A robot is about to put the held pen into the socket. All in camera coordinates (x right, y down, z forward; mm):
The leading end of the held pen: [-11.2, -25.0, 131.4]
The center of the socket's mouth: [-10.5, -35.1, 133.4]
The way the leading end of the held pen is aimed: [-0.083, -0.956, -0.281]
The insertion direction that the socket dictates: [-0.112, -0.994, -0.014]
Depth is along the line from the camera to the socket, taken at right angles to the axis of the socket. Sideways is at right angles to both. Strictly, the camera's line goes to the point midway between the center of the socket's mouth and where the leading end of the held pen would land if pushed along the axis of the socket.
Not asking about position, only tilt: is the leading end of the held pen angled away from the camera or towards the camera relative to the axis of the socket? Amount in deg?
Towards, 16°
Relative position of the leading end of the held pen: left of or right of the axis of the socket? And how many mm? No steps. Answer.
Left, 2.0 mm
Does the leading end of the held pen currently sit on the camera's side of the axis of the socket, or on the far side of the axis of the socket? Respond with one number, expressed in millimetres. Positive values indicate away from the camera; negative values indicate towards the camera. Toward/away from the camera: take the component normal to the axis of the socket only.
-2.1
